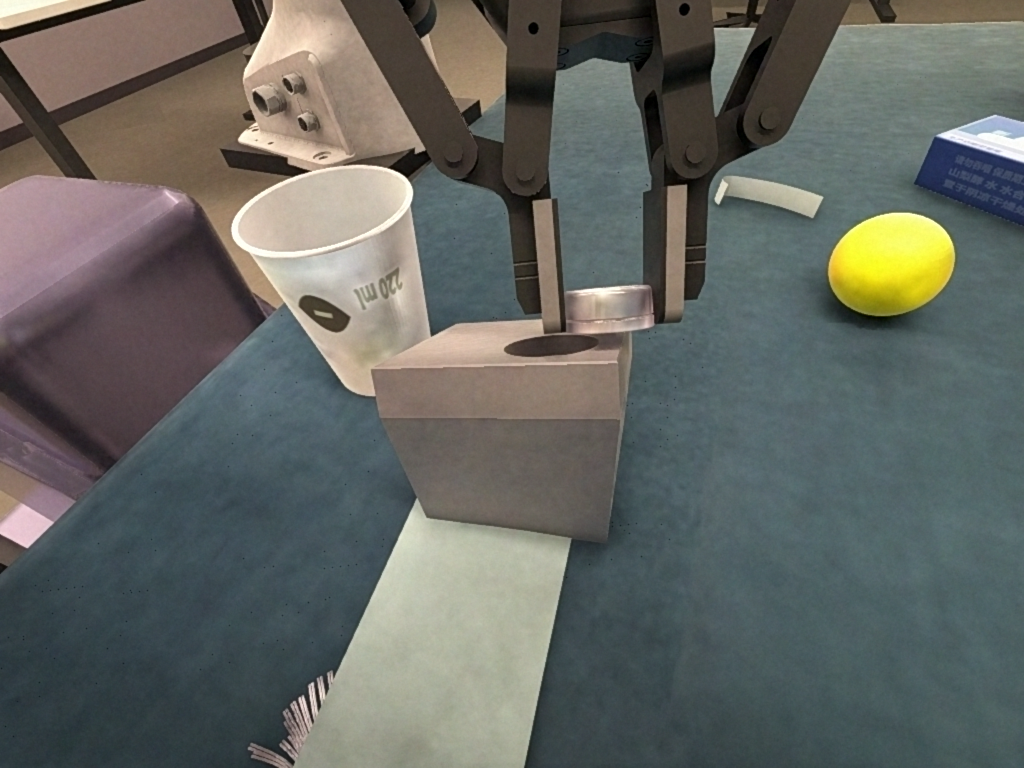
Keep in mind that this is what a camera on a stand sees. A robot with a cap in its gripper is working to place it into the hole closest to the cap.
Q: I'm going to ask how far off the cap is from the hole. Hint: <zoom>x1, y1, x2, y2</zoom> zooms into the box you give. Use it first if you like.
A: <zoom>420, 110, 840, 530</zoom>
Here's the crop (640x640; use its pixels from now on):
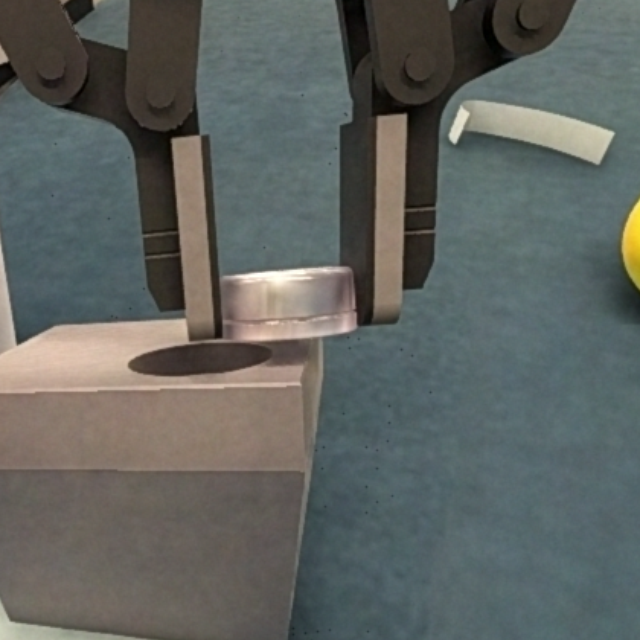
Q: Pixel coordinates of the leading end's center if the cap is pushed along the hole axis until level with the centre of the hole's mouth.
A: [286, 352]
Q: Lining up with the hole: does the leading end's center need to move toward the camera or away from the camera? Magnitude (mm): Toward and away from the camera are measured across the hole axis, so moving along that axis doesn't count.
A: Away, 1.2 mm
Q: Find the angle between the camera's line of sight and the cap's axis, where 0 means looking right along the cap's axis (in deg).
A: 84 deg
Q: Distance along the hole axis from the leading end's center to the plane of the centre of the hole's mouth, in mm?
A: 4.2 mm
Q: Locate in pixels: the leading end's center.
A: [285, 332]
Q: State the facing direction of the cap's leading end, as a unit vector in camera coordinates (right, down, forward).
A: [0.09, 0.98, 0.19]
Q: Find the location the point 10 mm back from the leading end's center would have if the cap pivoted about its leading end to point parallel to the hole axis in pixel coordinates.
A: [283, 283]
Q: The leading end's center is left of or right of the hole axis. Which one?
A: Right
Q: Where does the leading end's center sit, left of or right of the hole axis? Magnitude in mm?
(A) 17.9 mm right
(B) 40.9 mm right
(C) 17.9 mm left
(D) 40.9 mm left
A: A
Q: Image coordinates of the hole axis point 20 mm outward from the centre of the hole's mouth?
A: [191, 261]
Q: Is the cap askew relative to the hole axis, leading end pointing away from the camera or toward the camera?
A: Toward
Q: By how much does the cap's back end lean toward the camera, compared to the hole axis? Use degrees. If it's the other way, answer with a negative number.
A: -6
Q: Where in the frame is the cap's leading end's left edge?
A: [216, 337]
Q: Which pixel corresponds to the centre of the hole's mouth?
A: [199, 357]
